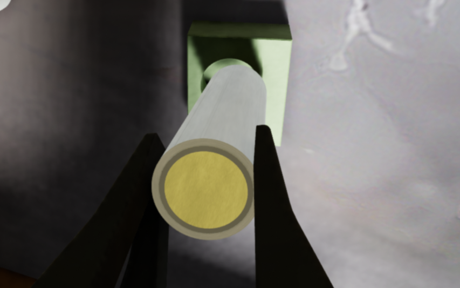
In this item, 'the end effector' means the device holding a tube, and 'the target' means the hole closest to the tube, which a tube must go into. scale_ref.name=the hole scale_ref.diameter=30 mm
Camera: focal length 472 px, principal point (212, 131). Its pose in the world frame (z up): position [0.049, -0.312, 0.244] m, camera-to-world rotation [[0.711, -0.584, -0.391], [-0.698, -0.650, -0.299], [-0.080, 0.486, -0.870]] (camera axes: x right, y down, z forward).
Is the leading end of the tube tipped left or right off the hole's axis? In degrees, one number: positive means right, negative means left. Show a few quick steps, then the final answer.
Leading end at (236, 94)
50 mm back along its center line: (226, 124)
If it were straight, that would be at (232, 148)
The difference has a component of 7.5 px left
At about 2.59 px/mm, that's 7.5 / 2.59 = 2.9 mm
Its tail end leans asin(2.9 / 50) = 3° that way, so its leading end points right
=> 3

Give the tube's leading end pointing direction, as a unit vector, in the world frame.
[-0.11, -0.17, -0.98]

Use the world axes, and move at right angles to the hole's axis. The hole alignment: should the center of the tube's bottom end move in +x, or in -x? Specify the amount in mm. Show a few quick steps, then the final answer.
Move right ≈ -3.6 mm, along [0.66, -0.75, 0.00]
Move away from the camera ≈ 1.1 mm, along [-0.75, -0.66, 0.00]
x: -3.6 × 0.66 + 1.1 × -0.75 = -3.2 mm
=> -x, 3.2 mm

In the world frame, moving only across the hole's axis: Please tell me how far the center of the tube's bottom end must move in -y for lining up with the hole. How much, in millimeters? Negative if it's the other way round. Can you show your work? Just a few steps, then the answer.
Move right ≈ -3.6 mm, along [0.66, -0.75, 0.00]
Move away from the camera ≈ 1.1 mm, along [-0.75, -0.66, 0.00]
y: -3.6 × -0.75 + 1.1 × -0.66 = 2.0 mm
=> -2.0

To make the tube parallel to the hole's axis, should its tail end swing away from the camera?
Yes

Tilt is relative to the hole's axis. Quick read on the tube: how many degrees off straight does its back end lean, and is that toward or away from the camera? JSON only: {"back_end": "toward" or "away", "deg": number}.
{"back_end": "toward", "deg": 11}

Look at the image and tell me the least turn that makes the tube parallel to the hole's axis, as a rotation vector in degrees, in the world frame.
[10, -6, 0]

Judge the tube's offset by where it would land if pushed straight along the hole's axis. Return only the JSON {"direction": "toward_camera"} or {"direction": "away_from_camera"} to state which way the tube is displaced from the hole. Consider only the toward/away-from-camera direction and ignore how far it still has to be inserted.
{"direction": "toward_camera"}

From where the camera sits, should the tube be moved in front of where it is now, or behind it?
behind
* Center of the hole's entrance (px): (230, 86)
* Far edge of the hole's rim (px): (227, 113)
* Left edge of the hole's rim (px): (200, 83)
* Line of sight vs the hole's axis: 24°
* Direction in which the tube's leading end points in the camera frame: [0.12, -0.30, 0.95]
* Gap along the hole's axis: 10.9 mm
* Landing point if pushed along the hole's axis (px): (237, 85)
